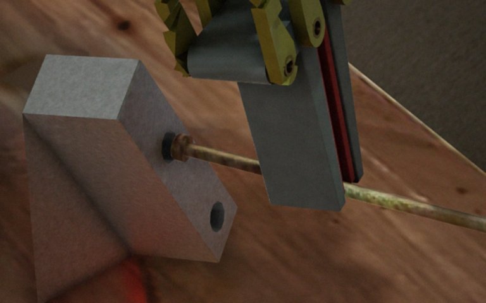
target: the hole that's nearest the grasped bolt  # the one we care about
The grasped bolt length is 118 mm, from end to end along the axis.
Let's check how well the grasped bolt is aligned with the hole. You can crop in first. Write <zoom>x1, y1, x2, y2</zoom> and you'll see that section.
<zoom>140, 80, 270, 210</zoom>
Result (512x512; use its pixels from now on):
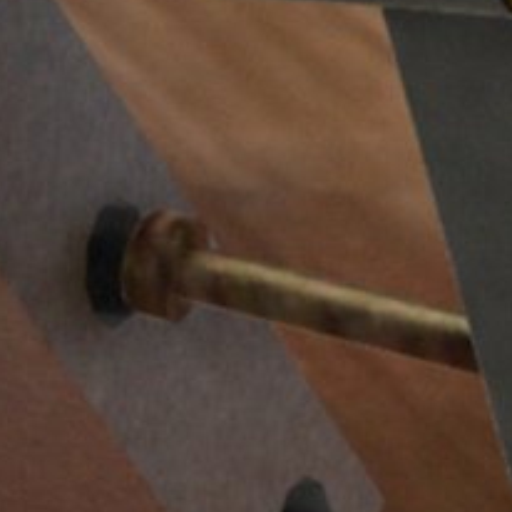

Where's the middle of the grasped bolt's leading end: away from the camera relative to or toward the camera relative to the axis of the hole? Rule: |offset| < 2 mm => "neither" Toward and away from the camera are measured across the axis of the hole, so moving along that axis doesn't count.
neither

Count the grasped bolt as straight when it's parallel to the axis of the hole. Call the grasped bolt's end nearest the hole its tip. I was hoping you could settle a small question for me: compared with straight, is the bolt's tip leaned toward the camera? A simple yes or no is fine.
Yes

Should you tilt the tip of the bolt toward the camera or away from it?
away

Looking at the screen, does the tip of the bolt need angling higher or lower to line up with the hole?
Lower

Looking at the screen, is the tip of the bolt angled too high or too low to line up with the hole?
Too high

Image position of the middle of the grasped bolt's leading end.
(139, 258)

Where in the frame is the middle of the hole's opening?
(116, 262)

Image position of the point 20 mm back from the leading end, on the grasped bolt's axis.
(371, 318)

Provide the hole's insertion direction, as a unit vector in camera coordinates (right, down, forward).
[-0.90, -0.07, 0.44]

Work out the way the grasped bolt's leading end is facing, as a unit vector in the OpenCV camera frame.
[-0.91, -0.23, 0.33]

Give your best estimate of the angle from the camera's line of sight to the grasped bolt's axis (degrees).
69°

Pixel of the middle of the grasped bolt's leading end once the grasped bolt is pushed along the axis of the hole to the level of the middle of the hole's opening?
(118, 257)
